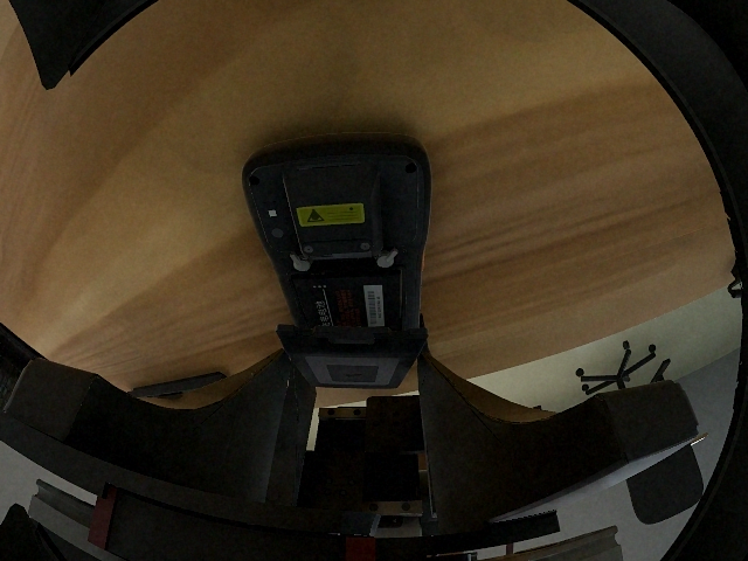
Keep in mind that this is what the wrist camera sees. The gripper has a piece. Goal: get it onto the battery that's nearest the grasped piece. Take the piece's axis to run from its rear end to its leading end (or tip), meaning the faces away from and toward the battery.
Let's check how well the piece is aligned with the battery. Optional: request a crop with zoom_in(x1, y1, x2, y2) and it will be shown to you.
zoom_in(250, 230, 510, 490)
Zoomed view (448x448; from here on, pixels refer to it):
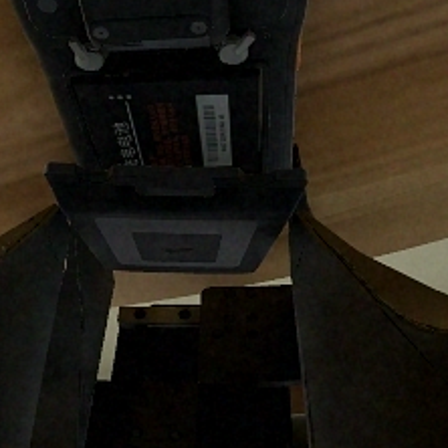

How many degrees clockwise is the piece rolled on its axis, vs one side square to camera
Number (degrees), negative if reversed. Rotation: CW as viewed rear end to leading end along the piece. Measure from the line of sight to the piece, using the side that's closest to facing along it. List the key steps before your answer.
Across its leading end, its midline runs from (76, 216) to (281, 221)
Square to the camera, that would run from (76, 215) to (280, 222)
So it's rolled about 1° counterclockwise
=> -1

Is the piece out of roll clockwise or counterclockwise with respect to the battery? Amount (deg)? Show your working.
Across its leading end, its midline runs from (76, 216) to (281, 221)
Matched to the battery, that would run from (79, 218) to (282, 218)
So it's rolled about 6° clockwise
=> clockwise, 6°

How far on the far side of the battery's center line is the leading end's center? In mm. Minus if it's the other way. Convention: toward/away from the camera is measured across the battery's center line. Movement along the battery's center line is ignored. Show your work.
Leading end at (178, 220), battery at (178, 164)
Gap along the axis ≈ 18.4 mm
Pushed straight on, it lands at (180, 168)
Its miss has a component of 4.1 px away from the camera
Scale that way ≈ 1.84 px/mm
Offset = 4.1 / 1.84 = 2.2 mm
=> 2.2

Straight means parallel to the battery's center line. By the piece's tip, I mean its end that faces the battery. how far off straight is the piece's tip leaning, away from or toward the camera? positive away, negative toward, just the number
-14°

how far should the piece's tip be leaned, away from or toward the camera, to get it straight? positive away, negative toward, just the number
+14°

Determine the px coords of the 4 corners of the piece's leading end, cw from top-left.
(40, 160), (311, 167), (262, 253), (98, 249)

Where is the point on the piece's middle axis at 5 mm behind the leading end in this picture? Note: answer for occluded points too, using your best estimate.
(178, 236)

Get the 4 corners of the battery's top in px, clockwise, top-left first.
(70, 85), (260, 78), (259, 220), (121, 223)

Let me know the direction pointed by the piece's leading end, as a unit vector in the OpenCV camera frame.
[0.01, -0.88, 0.48]

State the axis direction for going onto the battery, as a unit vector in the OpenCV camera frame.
[0.00, -0.74, 0.68]

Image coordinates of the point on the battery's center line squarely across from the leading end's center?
(176, 216)
